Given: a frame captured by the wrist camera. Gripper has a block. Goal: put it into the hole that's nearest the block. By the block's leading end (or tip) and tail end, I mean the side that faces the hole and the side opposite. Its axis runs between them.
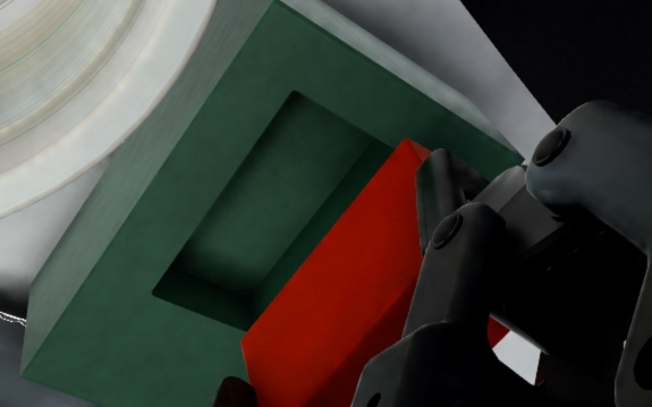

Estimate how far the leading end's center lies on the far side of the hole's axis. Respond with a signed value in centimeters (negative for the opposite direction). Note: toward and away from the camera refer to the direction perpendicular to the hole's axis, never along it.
-0.12
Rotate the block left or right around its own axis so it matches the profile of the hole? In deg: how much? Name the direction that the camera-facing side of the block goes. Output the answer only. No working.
0°
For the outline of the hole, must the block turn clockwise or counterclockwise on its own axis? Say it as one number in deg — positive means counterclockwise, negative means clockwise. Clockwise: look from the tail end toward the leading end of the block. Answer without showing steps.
0
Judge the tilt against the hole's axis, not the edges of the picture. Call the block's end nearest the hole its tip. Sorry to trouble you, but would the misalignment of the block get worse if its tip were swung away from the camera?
No
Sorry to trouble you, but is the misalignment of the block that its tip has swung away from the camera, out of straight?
No
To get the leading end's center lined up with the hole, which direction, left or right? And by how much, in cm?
left, 1.58 cm
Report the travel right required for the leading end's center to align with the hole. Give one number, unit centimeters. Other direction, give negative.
-1.58
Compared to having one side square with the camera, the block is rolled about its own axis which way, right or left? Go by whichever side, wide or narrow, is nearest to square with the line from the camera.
left
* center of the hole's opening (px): (277, 224)
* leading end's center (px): (370, 264)
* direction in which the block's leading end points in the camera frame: [-0.30, -0.57, 0.77]
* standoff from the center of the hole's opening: 3.14 cm
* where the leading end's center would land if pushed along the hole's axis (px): (336, 195)
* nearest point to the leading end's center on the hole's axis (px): (302, 297)
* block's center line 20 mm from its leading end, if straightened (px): (396, 319)
